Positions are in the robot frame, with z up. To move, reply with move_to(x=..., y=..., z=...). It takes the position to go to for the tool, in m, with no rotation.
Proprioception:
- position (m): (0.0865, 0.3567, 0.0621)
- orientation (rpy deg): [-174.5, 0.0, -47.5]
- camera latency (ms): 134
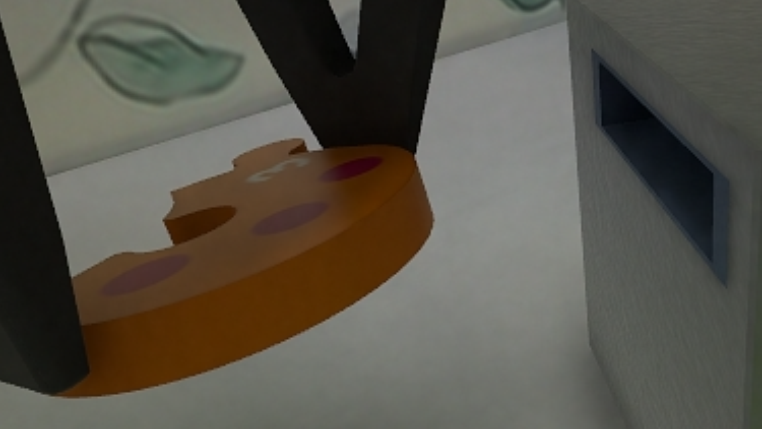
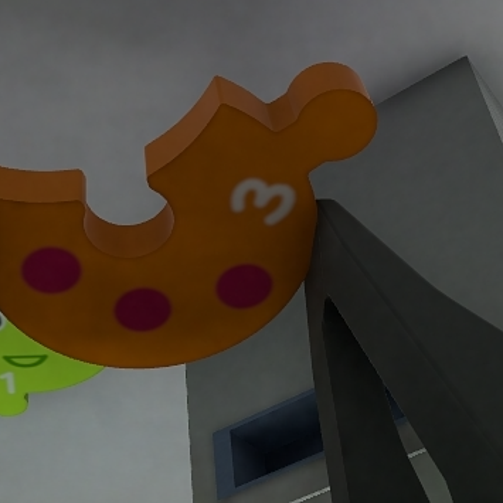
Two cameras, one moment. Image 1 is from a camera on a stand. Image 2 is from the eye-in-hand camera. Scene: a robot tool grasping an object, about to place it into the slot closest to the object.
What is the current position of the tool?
(0.0865, 0.3567, 0.0621)
